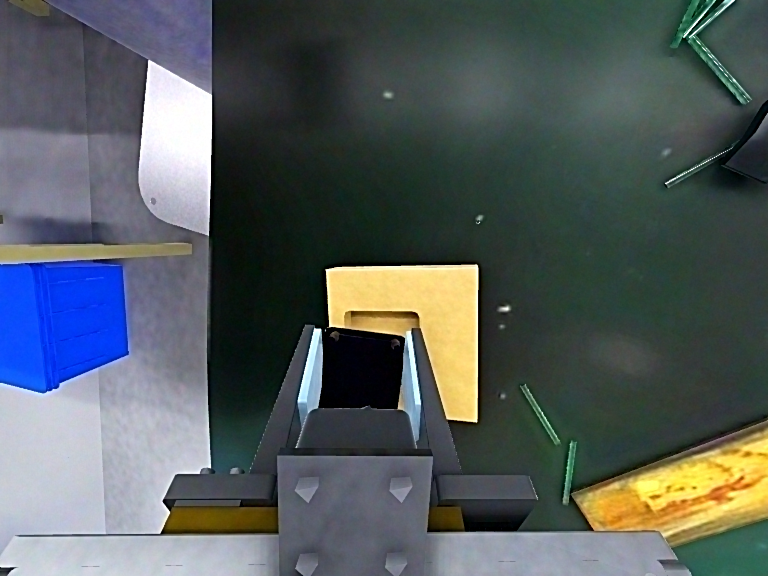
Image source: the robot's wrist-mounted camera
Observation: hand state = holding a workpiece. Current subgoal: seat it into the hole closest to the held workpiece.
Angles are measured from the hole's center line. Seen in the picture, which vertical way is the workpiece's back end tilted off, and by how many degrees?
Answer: Up, 10°
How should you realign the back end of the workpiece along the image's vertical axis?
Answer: Tilt it down
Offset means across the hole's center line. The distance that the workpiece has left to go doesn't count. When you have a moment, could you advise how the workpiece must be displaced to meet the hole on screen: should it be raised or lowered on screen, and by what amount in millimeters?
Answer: Raised, 3 mm
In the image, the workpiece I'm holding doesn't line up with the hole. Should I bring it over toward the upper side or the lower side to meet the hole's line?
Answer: upper
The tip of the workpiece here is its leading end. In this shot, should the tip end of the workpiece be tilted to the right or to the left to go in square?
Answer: It should be tilted to the right.
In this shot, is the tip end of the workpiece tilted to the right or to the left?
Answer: It's tilted to the left.
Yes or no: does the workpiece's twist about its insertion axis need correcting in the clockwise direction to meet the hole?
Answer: No
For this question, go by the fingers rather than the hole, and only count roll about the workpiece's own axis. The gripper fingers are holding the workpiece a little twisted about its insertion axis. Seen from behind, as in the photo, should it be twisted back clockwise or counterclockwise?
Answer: Counterclockwise
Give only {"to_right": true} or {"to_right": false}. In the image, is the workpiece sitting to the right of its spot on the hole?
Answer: {"to_right": false}
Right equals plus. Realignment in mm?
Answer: 4 mm
